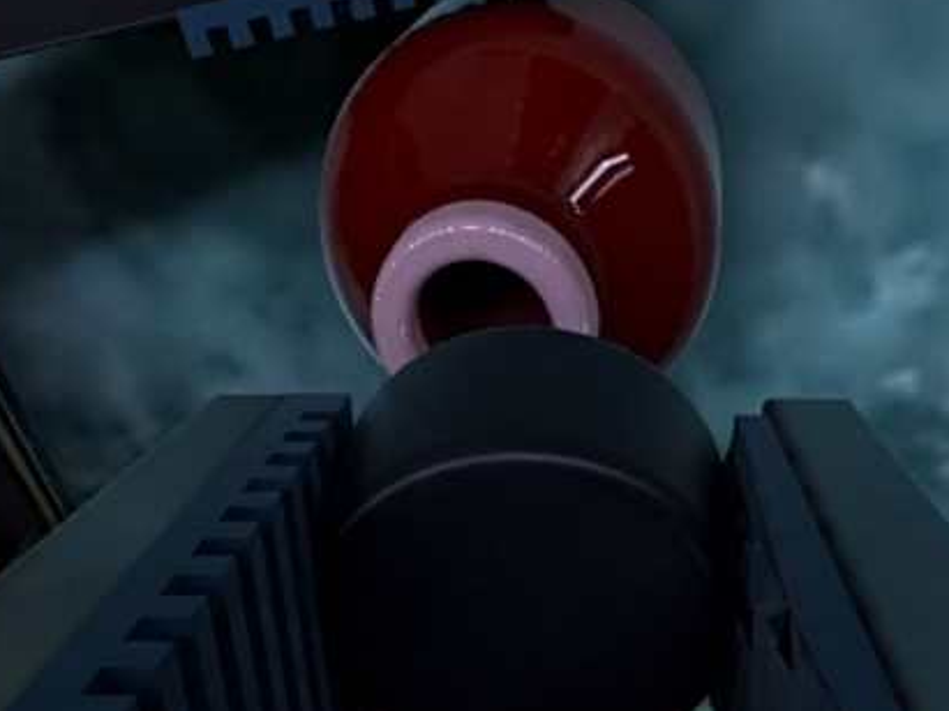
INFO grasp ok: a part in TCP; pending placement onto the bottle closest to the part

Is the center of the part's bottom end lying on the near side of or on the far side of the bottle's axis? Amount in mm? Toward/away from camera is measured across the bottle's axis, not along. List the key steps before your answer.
Leading end at x=535, y=505, bottle at x=479, y=338
Gap along the axis ≈ 35.7 mm
Pushed straight on, it lands at x=586, y=299
Its miss has a component of 74.5 px to the near side
Scale that way ≈ 10.01 px/mm
Offset = 74.5 / 10.01 = 7.4 mm
Final answer: near side, 7.4 mm

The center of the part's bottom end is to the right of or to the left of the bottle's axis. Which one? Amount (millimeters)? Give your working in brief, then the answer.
Leading end at x=535, y=505, bottle at x=479, y=338
Gap along the axis ≈ 35.7 mm
Pushed straight on, it lands at x=586, y=299
Its miss has a component of 89.2 px right
Scale that way ≈ 10.72 px/mm
Offset = 89.2 / 10.72 = 8.3 mm
Final answer: right, 8.3 mm

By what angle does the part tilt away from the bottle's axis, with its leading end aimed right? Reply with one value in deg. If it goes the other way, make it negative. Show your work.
Leading end at x=535, y=505
10 mm back along its center line: x=527, y=595
If it were straight, that would be at x=514, y=592
The difference has a component of 13.2 px right
At about 16.31 px/mm, that's 13.2 / 16.31 = 0.8 mm
Its back end leans asin(0.8 / 10) = 5° that way, so its leading end points left
Final answer: -5

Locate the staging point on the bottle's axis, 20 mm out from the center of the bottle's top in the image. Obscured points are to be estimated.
x=438, y=440
